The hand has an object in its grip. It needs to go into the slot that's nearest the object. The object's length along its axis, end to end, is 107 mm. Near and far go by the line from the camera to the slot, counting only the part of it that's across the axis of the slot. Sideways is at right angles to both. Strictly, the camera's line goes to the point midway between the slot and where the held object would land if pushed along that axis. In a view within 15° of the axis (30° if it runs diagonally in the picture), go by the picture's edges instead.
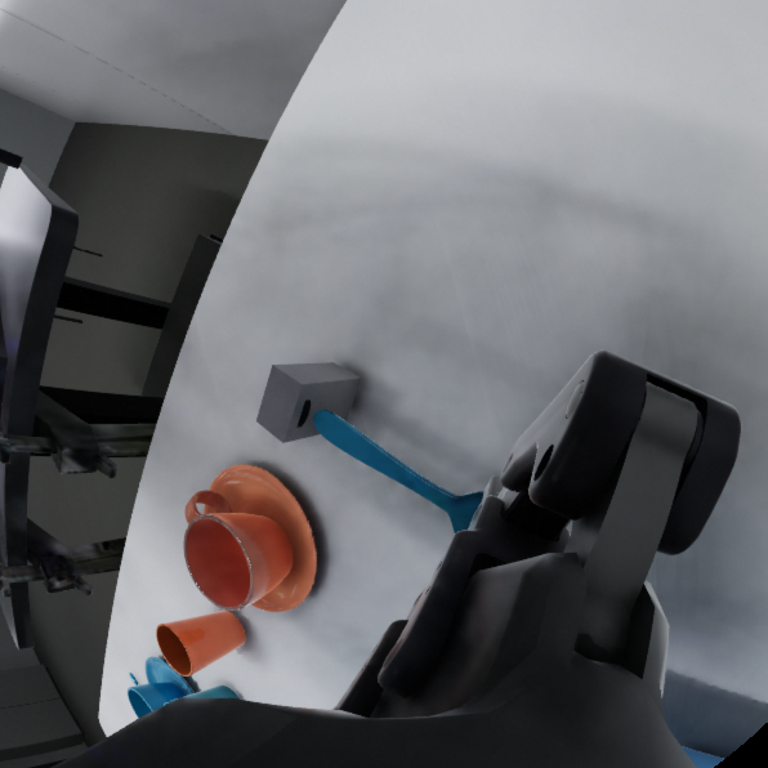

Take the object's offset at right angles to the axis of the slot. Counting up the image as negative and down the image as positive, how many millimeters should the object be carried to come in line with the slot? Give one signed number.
+2.1 mm
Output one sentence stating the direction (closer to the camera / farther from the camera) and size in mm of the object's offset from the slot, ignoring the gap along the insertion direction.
The object is 2.5 mm farther from the camera.
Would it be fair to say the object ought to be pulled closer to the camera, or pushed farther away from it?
pulled
